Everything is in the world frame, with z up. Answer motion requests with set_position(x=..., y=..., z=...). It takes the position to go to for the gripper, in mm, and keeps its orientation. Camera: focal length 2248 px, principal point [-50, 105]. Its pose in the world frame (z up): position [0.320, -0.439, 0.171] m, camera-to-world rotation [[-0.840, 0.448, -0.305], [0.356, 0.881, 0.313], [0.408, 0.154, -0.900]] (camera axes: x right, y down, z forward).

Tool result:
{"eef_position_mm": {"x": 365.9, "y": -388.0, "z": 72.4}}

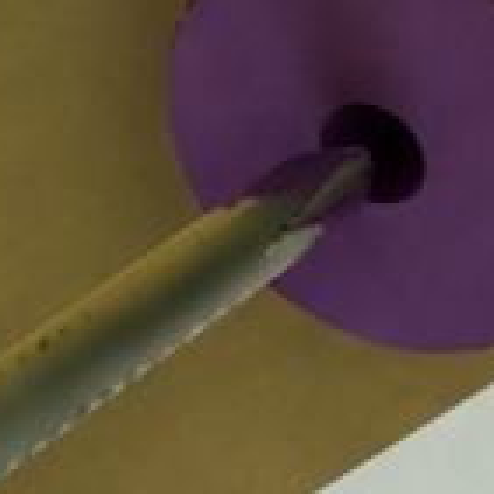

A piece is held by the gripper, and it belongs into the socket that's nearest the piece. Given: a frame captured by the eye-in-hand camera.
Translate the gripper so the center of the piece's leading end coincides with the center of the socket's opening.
set_position(x=364.6, y=-387.6, z=71.6)
